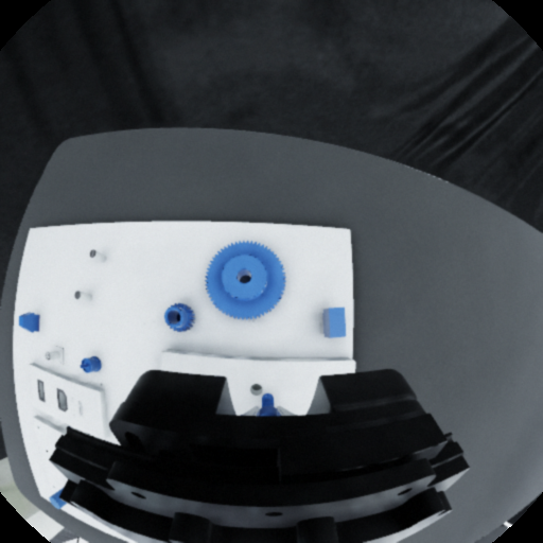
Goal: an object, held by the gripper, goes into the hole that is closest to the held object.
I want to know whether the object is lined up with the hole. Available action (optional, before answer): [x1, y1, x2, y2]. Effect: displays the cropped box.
[220, 350, 330, 460]
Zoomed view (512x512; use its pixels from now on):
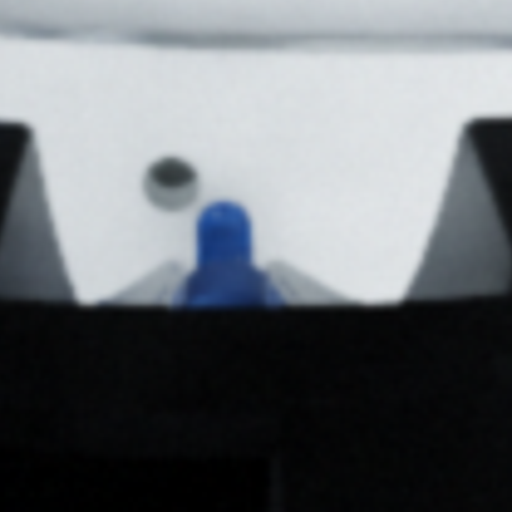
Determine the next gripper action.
Swing the object's back end 15° toward the viewer, pivoting on its leading end. Shift the object 8.2 mm to the left and 5.5 mm toward the viewer. Then slide it straight in.
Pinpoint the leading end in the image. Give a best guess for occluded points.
(223, 220)
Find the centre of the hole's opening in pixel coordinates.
(171, 184)
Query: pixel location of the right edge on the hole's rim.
(199, 184)
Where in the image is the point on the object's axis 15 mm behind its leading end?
(225, 272)
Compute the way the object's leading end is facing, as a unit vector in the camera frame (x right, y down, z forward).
[-0.03, -0.04, 1.00]
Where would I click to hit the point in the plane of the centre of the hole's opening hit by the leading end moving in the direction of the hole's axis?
(223, 217)
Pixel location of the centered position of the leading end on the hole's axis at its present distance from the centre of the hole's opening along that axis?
(170, 187)
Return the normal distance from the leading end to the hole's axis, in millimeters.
9.9
